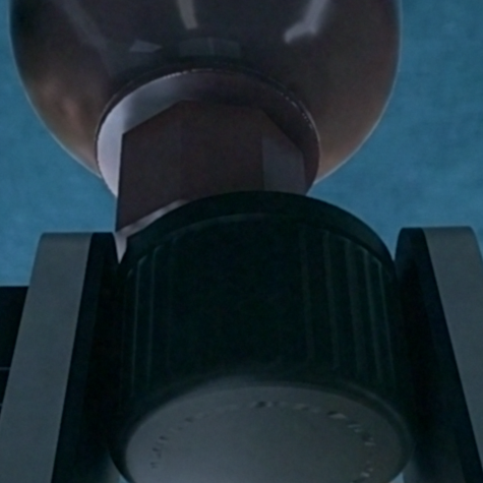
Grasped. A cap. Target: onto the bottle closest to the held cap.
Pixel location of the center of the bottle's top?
(209, 267)

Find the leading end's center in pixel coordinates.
(257, 293)

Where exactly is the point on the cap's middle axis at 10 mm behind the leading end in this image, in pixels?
(260, 373)

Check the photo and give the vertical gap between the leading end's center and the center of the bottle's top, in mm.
12

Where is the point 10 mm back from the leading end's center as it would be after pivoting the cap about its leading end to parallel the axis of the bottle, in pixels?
(259, 375)

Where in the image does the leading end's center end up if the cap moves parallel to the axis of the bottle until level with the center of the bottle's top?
(255, 206)

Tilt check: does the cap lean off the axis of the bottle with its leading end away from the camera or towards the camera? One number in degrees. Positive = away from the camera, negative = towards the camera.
3

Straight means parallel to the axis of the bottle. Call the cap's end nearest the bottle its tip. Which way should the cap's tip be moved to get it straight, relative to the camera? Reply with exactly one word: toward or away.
toward

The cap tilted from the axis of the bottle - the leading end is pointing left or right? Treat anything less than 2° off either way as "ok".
ok

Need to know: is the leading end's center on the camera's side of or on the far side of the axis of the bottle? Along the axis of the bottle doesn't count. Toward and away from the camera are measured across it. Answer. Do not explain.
Camera's side

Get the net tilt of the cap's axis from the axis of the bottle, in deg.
3
